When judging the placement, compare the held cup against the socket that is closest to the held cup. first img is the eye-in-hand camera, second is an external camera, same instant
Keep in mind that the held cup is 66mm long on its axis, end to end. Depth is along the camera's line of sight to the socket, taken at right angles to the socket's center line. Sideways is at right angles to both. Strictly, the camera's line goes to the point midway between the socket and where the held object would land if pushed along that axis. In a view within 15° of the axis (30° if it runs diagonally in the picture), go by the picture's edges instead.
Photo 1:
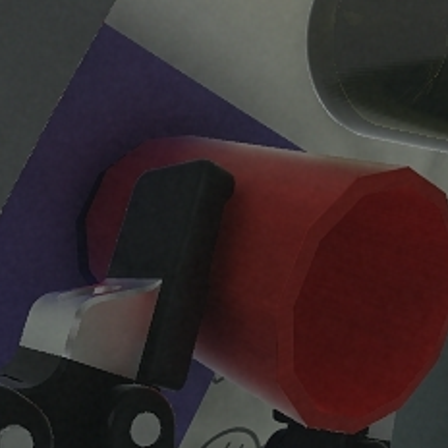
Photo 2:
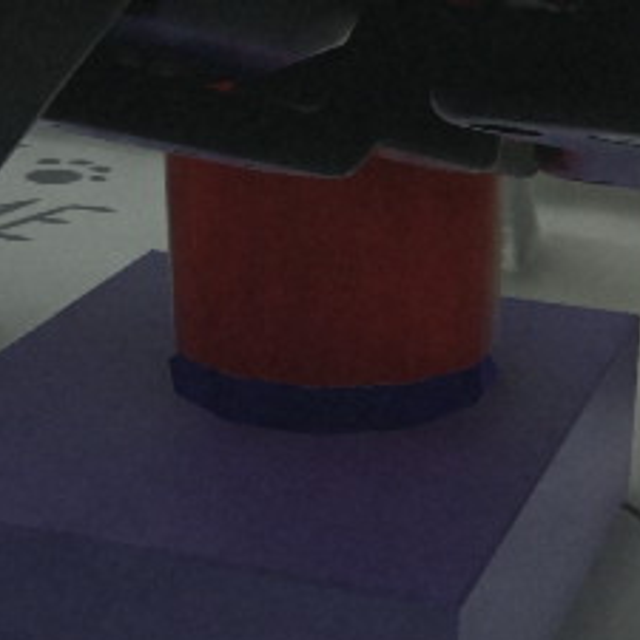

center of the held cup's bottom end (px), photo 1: [172, 229]
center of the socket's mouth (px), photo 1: [163, 232]
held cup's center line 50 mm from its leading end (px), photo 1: [315, 282]
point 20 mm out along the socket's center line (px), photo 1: [206, 257]
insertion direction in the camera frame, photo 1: [-0.61, -0.11, 0.79]
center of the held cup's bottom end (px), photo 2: [335, 336]
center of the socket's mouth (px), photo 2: [334, 365]
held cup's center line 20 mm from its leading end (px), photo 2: [334, 193]
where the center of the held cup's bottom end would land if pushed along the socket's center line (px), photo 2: [336, 360]
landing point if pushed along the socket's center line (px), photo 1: [164, 224]
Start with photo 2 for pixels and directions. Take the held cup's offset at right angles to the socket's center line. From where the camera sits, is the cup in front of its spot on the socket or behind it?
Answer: behind
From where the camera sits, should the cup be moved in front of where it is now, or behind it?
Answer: in front
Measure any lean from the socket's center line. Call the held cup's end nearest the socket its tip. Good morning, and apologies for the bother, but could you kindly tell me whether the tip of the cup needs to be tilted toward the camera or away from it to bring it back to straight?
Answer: Away
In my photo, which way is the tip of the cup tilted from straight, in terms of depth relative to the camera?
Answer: Toward the camera
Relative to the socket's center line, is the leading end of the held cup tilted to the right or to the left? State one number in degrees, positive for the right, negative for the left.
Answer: -1
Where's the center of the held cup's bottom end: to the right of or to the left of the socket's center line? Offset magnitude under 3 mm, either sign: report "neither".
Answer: neither
